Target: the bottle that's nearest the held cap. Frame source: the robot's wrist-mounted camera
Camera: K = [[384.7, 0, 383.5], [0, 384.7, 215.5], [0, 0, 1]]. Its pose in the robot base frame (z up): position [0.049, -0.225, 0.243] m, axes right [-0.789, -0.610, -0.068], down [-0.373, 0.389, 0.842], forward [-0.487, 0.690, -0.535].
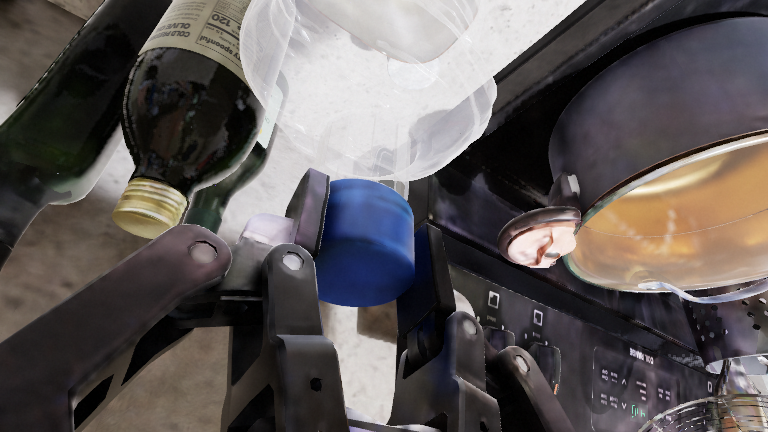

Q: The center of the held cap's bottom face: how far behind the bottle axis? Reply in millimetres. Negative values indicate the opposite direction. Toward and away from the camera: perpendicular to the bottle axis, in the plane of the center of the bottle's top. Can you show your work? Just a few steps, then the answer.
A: Leading end at (358, 218), bottle at (360, 190)
Gap along the axis ≈ 7.3 mm
Pushed straight on, it lands at (359, 202)
Its miss has a component of 11.8 px away from the viewer
Scale that way ≈ 1.52 px/mm
Offset = 11.8 / 1.52 = 7.8 mm
Answer: 7.8
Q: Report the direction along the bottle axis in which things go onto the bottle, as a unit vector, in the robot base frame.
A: [0.00, 0.00, -1.00]
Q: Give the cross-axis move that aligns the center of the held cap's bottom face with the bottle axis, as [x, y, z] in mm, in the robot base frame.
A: [4.3, -6.5, 0.0]
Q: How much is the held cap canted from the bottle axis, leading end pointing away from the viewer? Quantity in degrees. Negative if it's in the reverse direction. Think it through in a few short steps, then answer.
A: If it were straight, the held cap would be seen about 58° from end-on
It's seen about 48° from end-on
Its back end leans 58 - 48 = 10° toward the viewer, so its leading end points away from the viewer
Answer: 10
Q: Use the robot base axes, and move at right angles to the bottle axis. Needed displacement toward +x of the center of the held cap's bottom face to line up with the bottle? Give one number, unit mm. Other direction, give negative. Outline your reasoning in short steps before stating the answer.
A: Move to the right ≈ -0.5 mm, along [-0.86, -0.51, 0.00]
Move away from the viewer ≈ -7.8 mm, along [-0.51, 0.86, 0.00]
x: -0.5 × -0.86 + -7.8 × -0.51 = 4.4 mm
Answer: 4.4
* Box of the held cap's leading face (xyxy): [302, 176, 413, 251]
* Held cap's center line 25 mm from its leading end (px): (351, 273)
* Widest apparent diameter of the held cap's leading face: 112 px
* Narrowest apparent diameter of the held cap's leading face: 74 px
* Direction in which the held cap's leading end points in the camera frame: [0.05, -0.74, 0.67]
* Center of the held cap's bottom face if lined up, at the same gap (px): (358, 206)
